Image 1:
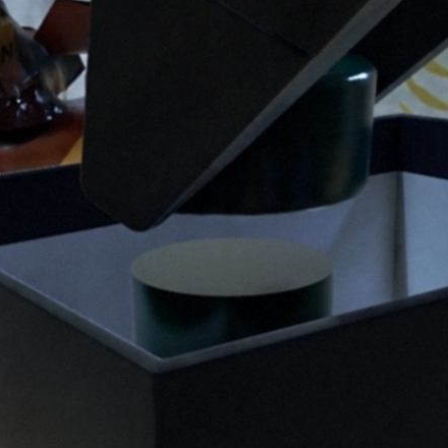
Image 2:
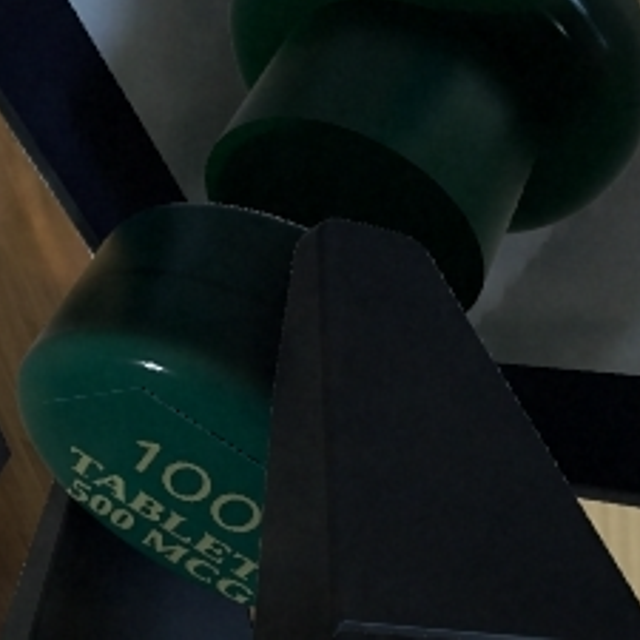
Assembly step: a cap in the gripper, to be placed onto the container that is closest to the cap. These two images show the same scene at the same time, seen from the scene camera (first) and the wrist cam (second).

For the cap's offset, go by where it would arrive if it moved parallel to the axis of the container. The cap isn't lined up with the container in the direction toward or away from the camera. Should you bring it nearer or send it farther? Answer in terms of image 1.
Farther
